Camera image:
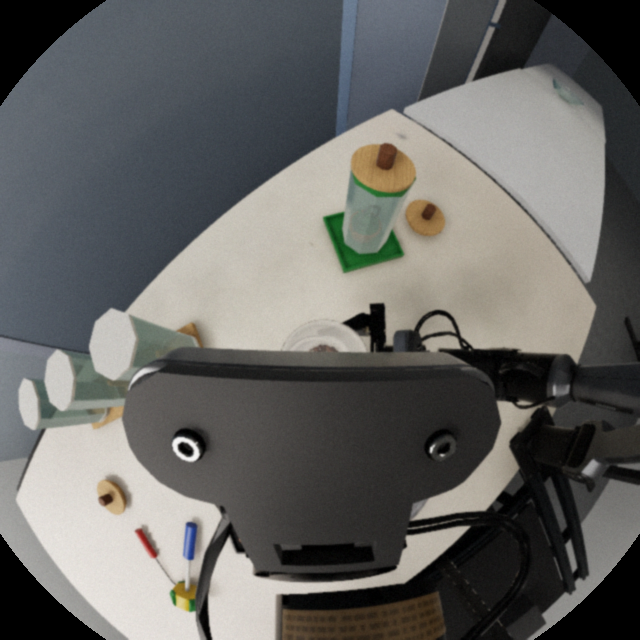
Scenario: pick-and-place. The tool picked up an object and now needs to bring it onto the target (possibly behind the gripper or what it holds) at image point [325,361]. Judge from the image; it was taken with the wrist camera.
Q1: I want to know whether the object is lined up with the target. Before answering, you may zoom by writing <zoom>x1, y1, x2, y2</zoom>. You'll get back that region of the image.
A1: <zoom>240, 280, 390, 430</zoom>
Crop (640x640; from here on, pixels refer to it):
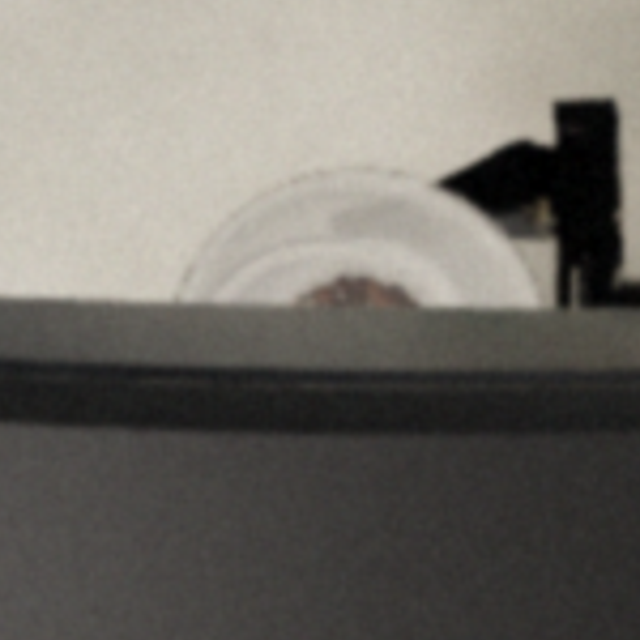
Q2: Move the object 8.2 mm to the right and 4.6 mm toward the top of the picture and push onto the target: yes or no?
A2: No. Swing the object's top 4 degrees to the left and 9 degrees toward the top of the picture, pivoting on its bottom. Then make that move, and guide it straight on.
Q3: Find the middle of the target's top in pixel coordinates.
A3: (365, 346)
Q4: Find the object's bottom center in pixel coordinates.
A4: (320, 369)
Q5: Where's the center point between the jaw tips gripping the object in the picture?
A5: (321, 357)
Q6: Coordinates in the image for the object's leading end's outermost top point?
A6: (321, 236)
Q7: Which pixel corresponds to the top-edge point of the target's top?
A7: (365, 237)
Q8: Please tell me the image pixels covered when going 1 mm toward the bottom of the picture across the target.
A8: 5.4
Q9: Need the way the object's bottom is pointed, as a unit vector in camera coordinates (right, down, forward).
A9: [-0.06, 0.06, 1.00]
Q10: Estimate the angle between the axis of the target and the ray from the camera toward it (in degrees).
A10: 3
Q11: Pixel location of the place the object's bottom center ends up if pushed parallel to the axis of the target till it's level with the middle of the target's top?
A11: (321, 371)
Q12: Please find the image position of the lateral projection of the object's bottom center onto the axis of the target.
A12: (366, 343)
